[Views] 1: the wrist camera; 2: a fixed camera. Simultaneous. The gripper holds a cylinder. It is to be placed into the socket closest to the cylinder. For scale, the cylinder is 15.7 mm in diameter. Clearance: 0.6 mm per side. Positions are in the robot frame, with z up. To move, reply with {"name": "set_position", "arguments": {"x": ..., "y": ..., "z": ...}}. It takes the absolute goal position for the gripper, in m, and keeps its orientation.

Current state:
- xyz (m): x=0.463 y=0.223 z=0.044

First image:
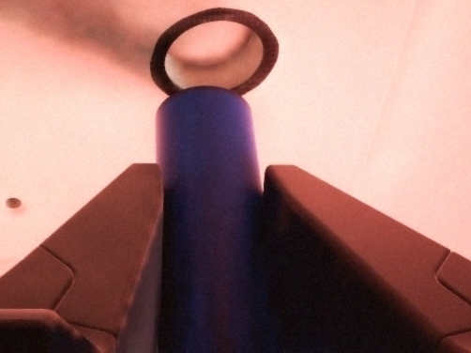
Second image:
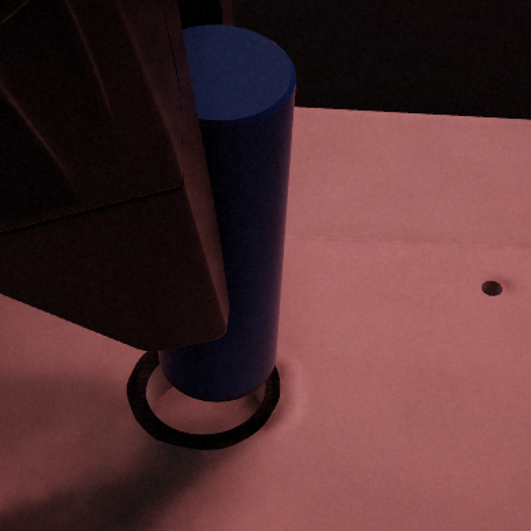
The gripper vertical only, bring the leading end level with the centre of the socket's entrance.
{"name": "set_position", "arguments": {"x": 0.463, "y": 0.223, "z": 0.033}}

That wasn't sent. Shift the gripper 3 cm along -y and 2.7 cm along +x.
{"name": "set_position", "arguments": {"x": 0.490, "y": 0.193, "z": 0.044}}
